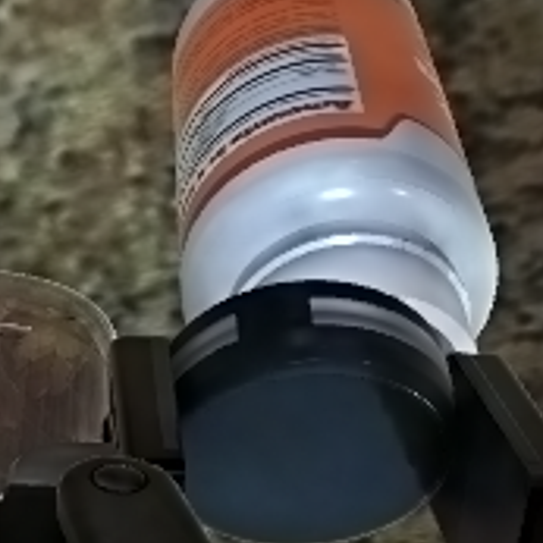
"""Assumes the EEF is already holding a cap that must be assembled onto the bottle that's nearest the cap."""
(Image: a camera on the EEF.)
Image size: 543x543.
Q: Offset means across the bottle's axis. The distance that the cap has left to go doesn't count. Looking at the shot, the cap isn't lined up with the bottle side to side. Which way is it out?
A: Left
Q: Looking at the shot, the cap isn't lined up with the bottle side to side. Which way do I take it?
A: Right
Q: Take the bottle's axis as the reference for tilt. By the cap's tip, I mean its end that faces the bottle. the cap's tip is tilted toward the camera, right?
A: yes
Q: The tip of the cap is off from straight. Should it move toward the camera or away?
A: away
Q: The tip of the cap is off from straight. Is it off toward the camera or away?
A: toward
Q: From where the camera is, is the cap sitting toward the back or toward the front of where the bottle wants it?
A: front
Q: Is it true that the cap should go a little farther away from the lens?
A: Yes
